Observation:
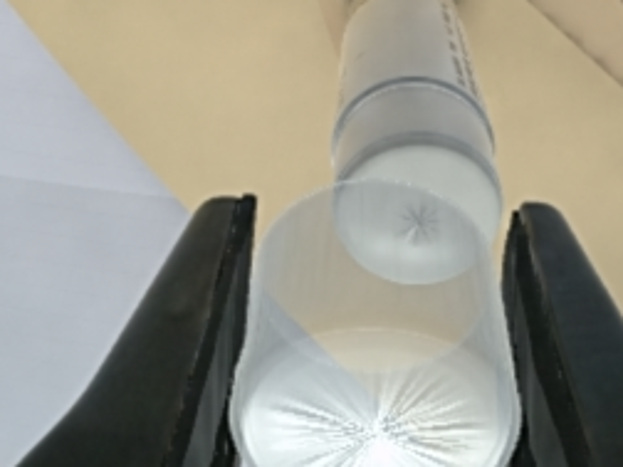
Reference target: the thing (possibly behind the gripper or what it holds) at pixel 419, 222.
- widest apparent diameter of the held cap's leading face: 244 px
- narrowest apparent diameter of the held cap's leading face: 197 px
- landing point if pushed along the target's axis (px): (374, 177)
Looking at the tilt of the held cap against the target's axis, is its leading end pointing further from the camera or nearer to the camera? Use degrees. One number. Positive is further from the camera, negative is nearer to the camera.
-2
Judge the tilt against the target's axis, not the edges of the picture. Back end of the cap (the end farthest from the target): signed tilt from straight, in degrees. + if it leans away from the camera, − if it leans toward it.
2°
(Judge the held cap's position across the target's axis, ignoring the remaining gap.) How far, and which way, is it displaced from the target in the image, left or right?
6 mm left
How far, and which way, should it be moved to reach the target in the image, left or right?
6 mm right
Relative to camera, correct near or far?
Far
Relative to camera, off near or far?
Near
